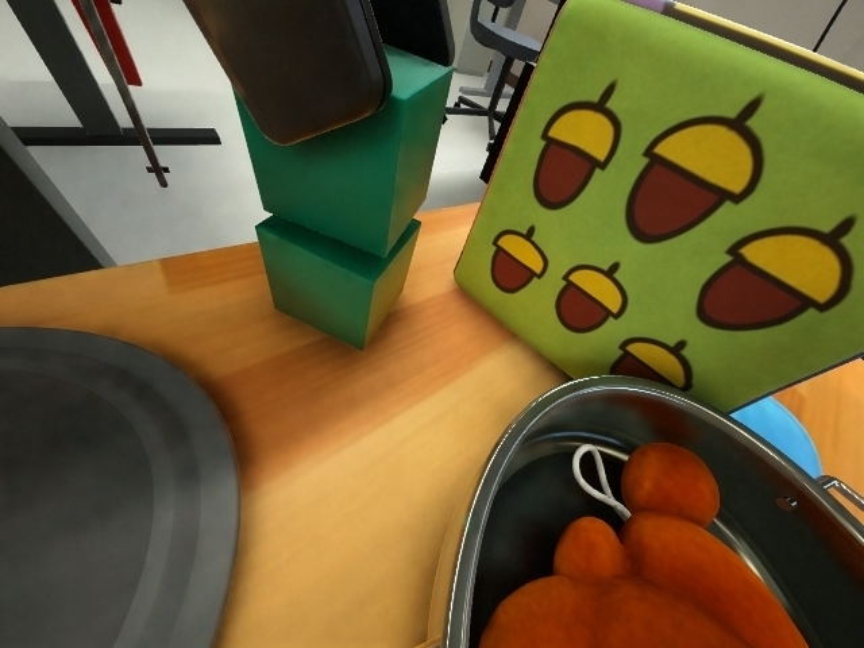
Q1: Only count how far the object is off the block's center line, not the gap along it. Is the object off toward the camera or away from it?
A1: away
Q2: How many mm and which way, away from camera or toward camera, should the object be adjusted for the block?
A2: 4.2 mm toward the camera.
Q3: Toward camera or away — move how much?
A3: 4.2 mm toward the camera.
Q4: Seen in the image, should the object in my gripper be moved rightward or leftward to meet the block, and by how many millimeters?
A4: Leftward, 1.2 mm
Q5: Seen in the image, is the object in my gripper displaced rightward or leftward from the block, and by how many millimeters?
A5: Rightward, 1.2 mm
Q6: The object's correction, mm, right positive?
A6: -1.2 mm
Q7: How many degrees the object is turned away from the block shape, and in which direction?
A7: 3° counterclockwise
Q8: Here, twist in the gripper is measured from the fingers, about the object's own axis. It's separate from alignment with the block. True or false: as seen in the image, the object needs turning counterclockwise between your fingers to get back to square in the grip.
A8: False
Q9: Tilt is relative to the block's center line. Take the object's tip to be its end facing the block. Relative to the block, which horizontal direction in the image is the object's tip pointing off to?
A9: Right
